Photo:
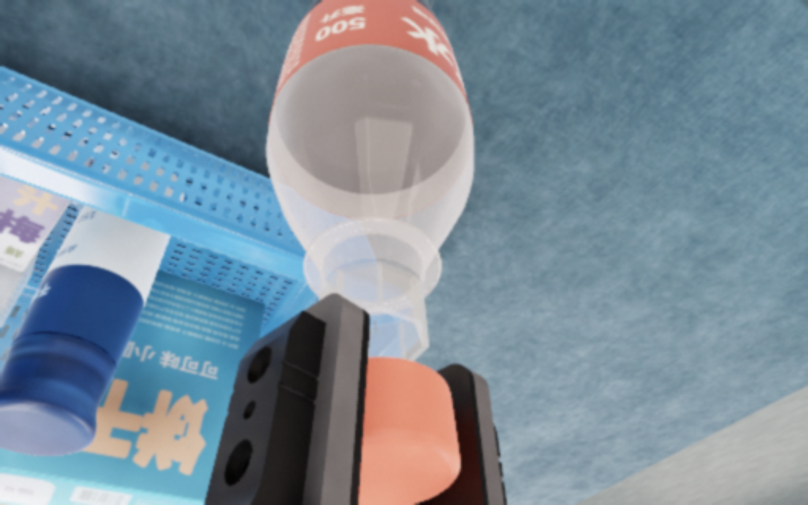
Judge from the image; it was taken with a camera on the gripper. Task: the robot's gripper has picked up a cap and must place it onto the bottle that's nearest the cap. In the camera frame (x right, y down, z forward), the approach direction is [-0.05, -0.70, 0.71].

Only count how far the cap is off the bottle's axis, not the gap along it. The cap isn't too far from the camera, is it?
Yes, it is.
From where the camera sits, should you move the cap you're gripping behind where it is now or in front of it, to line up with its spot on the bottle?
In front
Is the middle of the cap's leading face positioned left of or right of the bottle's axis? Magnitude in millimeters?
Right, 0.5 mm
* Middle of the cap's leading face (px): (376, 396)
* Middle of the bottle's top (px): (373, 343)
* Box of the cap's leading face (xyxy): [302, 352, 448, 433]
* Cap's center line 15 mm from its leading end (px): (379, 470)
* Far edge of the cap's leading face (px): (377, 433)
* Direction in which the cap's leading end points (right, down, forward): [-0.07, -0.69, 0.72]
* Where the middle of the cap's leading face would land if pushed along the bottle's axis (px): (375, 348)
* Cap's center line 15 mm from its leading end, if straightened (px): (377, 471)
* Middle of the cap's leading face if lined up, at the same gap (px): (373, 392)
